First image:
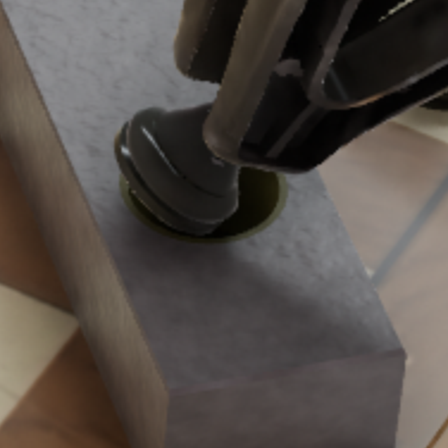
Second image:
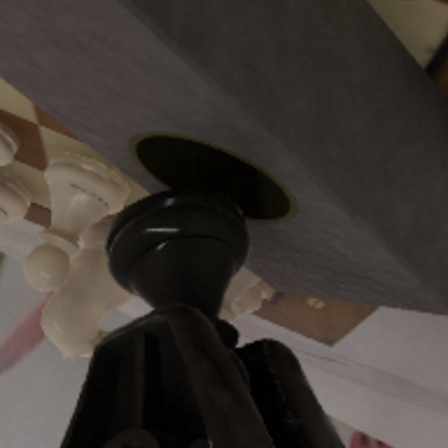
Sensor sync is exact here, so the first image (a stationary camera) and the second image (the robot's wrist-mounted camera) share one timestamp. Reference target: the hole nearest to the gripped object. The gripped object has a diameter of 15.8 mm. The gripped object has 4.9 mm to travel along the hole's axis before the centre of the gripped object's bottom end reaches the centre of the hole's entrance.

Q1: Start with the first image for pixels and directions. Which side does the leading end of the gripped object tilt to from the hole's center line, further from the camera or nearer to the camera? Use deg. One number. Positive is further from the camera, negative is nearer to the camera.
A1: -8
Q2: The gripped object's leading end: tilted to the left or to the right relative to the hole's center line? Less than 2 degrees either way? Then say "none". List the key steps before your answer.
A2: Leading end at (164, 181)
10 mm back along its center line: (222, 128)
If it were straight, that would be at (169, 116)
The difference has a component of 53.1 px to the right
At about 8.88 px/mm, that's 53.1 / 8.88 = 6.0 mm
Its back end leans asin(6.0 / 10) = 37° that way, so its leading end points to the left
Answer: Left
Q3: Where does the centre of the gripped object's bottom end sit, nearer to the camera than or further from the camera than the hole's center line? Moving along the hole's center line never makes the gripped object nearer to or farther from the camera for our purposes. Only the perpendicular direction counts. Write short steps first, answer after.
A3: The first image: leading end at (164, 181), hole at (203, 186)
The second image: leading end at (173, 230), hole at (211, 179)
Let g be the gap along the axis, d the offset away from the first image's camera, and s the offset to the right in the first image
s ≈ -4.5 mm
In the first image it looks 0.1 mm out along the axis: 0.74 g + 0.68 d = 0.1
In the second image it looks 6.9 mm out along the axis: 0.94 g - 0.3 d - 0.16 s = 6.9
Solving: g = 4.9 mm, d = -5.2 mm
Answer: Nearer
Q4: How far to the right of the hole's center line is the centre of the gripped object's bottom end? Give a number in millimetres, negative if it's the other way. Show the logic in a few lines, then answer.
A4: Leading end at (164, 181), hole at (203, 186)
Gap along the axis ≈ 4.9 mm
Pushed straight in, it lands at (161, 213)
Its miss has a component of 39.5 px to the left
Scale that way ≈ 8.72 px/mm
Offset = 39.5 / 8.72 = 4.5 mm
Answer: -4.5
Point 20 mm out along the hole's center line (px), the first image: (215, 55)
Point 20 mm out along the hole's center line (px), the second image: (137, 350)
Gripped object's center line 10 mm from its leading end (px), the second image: (190, 305)
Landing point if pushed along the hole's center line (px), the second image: (190, 192)
